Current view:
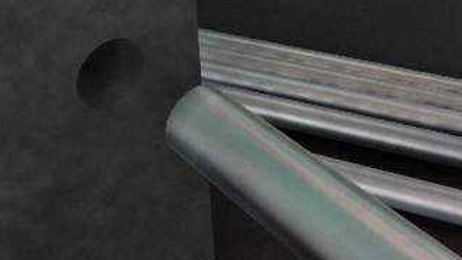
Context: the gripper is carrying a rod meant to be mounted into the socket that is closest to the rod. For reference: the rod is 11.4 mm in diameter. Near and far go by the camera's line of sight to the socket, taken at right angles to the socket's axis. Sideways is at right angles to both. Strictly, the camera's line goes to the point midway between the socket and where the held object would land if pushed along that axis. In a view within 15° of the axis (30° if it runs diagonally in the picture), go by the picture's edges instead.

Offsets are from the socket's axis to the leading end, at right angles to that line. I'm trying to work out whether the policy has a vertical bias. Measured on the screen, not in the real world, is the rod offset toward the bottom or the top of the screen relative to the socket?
Top
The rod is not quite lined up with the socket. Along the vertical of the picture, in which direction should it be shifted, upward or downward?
Downward
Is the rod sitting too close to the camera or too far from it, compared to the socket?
Too far
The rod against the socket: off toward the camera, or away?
away
